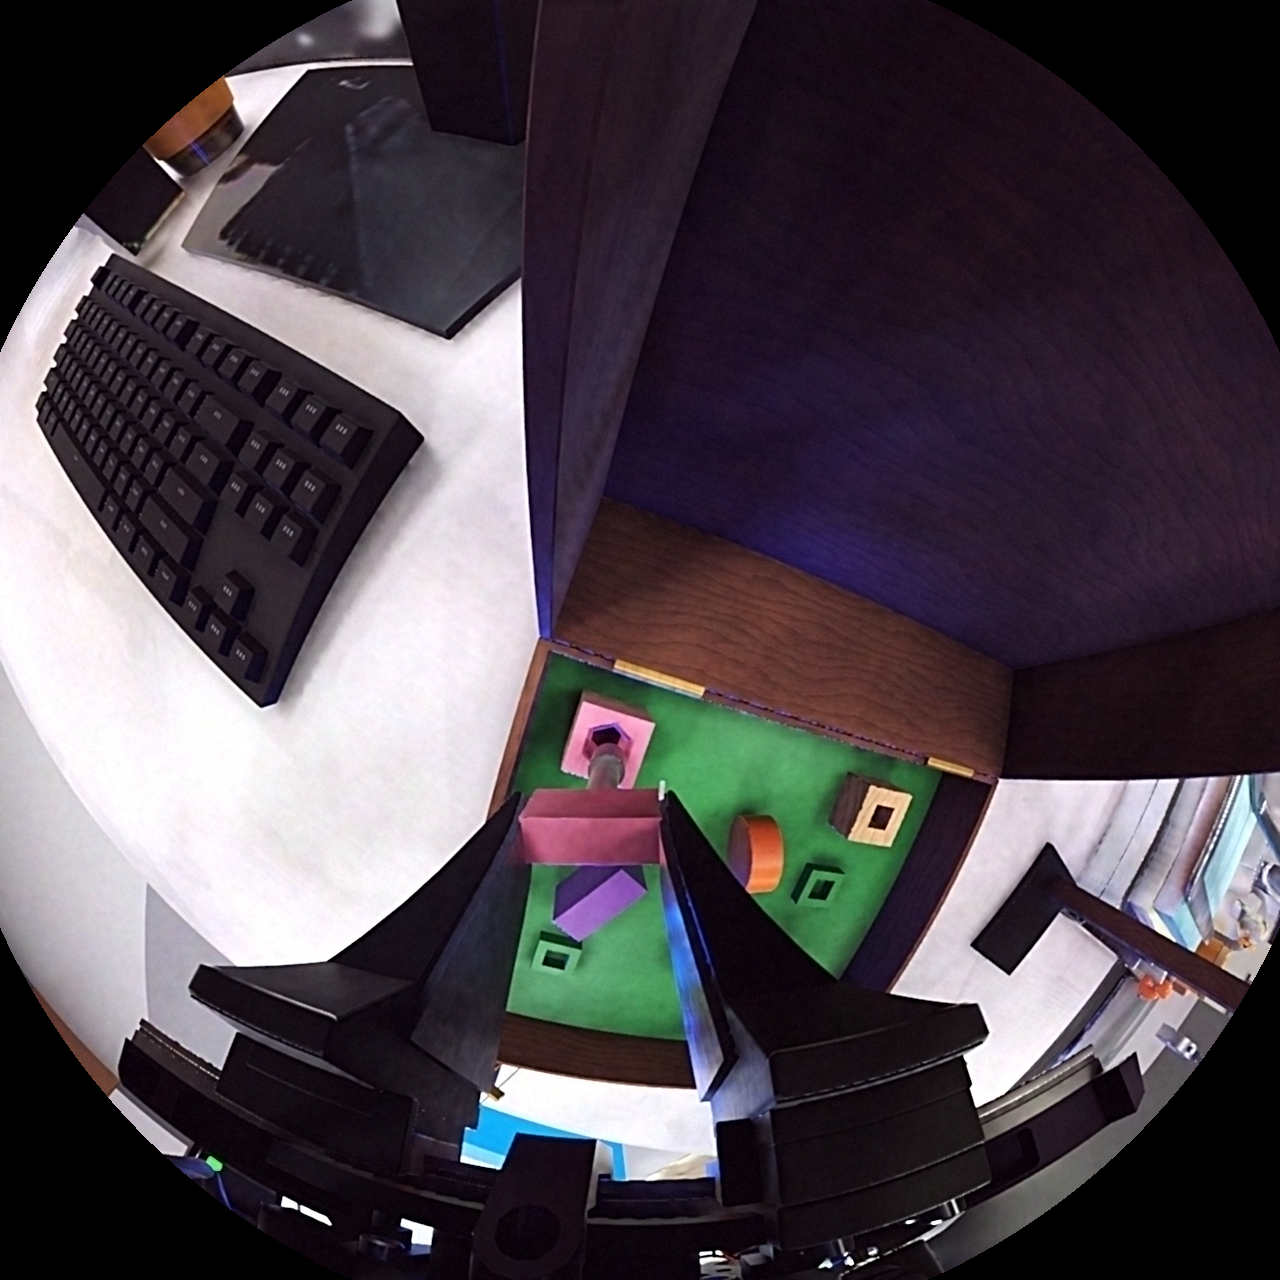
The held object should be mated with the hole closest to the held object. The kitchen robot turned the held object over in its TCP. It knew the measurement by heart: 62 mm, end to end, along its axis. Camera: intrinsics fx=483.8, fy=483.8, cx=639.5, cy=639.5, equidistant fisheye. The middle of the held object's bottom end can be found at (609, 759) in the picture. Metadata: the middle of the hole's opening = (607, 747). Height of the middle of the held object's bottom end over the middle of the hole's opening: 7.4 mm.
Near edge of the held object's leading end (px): (606, 742)
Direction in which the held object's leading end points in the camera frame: [0.00, -0.05, 1.00]
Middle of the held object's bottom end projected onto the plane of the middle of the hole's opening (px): (608, 752)
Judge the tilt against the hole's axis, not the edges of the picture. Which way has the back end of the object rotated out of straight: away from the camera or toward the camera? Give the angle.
Toward the camera, 2°
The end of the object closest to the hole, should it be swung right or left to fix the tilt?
It should be swung left.
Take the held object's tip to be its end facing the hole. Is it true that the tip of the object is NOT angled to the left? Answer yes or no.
yes
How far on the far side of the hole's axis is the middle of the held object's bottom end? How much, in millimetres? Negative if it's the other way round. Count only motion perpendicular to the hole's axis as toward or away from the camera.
2
